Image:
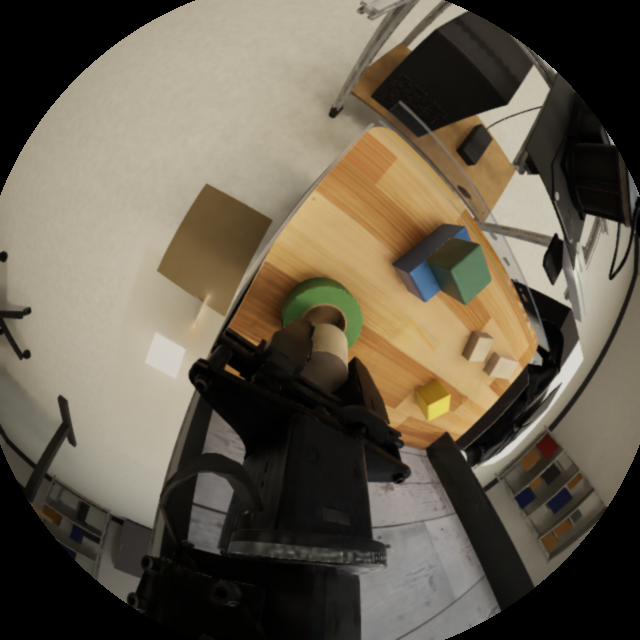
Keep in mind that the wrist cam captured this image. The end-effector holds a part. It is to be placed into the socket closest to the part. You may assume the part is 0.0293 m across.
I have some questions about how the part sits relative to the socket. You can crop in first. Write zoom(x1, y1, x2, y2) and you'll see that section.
zoom(260, 280, 380, 400)
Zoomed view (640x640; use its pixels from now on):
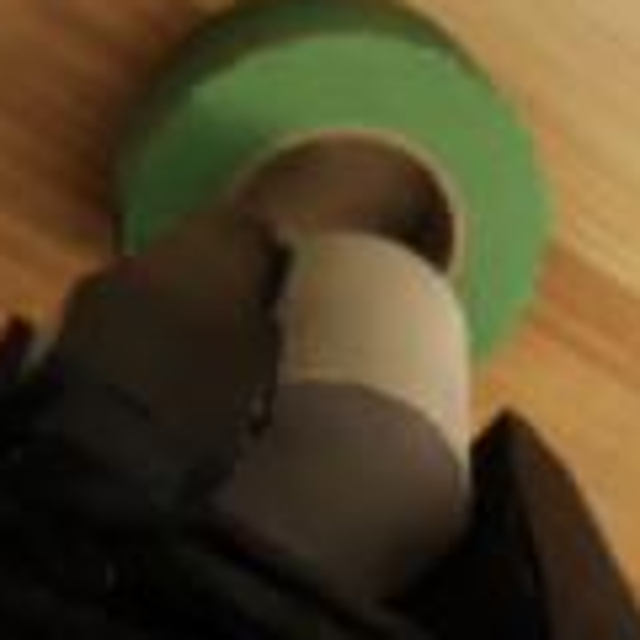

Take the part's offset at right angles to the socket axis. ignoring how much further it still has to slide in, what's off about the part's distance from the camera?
it's too far

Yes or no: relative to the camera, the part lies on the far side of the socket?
Yes

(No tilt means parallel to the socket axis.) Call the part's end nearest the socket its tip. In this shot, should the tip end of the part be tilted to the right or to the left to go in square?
It should be tilted to the left.
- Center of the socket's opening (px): (337, 246)
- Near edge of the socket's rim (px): (303, 141)
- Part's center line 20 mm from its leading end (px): (329, 439)
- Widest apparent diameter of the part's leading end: 245 px
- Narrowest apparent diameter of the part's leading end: 207 px
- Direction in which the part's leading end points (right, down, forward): [0.08, -0.44, 0.90]
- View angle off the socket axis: 28°
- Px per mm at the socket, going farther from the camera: 6.8
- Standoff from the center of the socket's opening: 18 mm
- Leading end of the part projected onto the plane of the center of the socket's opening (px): (321, 270)
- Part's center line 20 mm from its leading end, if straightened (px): (373, 436)
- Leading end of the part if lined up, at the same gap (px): (361, 314)
